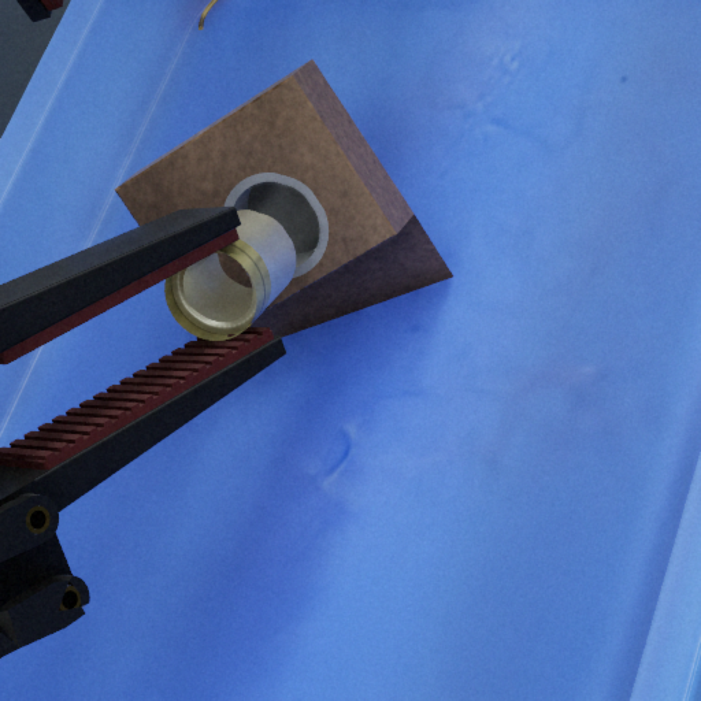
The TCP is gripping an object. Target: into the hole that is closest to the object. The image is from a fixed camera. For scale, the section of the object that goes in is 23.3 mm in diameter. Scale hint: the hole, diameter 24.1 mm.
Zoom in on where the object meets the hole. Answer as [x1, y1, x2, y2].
[160, 90, 410, 340]
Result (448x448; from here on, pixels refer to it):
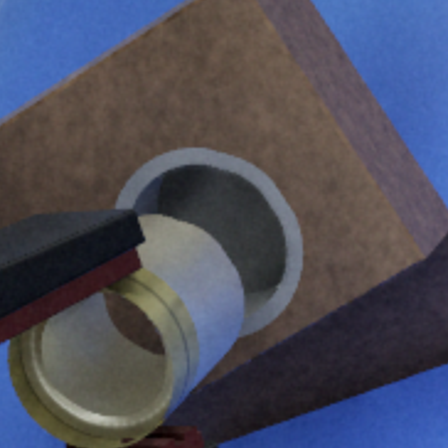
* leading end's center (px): (164, 295)
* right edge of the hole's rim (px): (286, 252)
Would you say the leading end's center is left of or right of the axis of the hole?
right
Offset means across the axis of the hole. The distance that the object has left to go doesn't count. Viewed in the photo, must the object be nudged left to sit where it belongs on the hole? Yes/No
Yes
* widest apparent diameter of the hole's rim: 168 px
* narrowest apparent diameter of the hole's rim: 150 px
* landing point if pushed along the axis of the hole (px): (223, 235)
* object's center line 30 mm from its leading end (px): (90, 368)
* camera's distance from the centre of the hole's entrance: 55.8 cm
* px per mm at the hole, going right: 6.7
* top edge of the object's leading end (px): (163, 214)
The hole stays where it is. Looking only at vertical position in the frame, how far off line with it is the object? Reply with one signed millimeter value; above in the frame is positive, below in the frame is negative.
+1.6 mm
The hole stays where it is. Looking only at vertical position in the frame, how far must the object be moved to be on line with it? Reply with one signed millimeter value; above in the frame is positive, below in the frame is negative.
-1.6 mm
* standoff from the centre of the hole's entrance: 26.3 mm
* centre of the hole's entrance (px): (206, 244)
